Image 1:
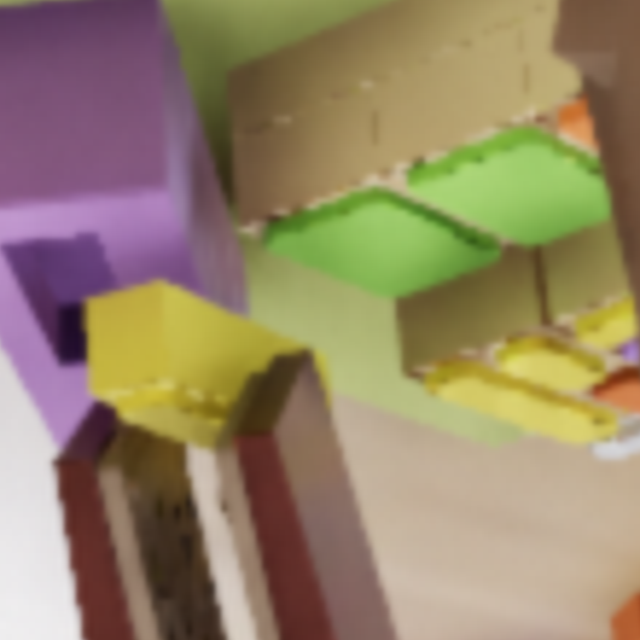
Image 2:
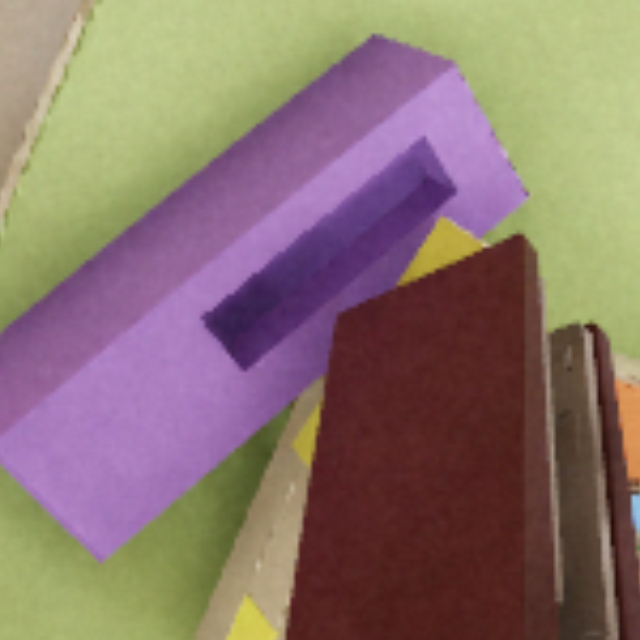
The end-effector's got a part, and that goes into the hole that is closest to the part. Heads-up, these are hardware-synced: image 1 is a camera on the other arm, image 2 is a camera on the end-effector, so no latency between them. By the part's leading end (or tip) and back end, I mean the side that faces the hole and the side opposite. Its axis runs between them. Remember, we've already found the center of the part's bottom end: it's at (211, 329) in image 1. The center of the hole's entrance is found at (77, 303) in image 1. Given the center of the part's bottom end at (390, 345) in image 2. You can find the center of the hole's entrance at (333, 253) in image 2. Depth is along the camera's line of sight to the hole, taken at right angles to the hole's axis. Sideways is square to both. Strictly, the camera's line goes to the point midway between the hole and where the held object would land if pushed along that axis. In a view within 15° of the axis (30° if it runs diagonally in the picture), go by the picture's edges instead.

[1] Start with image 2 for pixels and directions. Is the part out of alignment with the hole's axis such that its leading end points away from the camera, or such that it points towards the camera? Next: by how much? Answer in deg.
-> 0°
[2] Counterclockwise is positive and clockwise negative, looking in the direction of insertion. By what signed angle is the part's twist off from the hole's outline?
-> +22°
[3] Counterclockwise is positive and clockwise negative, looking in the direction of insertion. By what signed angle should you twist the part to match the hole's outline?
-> -22°
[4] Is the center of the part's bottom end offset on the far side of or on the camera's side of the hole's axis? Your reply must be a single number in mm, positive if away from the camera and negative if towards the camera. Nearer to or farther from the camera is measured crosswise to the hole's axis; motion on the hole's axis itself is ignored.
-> 11
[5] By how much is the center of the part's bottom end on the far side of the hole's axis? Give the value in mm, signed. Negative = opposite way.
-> 11
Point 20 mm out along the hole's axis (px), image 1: (81, 496)
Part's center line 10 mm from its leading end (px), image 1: (218, 427)
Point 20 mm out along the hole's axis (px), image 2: (420, 315)
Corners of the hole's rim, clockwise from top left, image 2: (200, 318), (424, 134), (458, 191), (243, 372)
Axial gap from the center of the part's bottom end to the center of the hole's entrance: 4 mm
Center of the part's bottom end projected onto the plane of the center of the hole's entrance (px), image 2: (376, 334)
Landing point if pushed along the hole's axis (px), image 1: (209, 295)
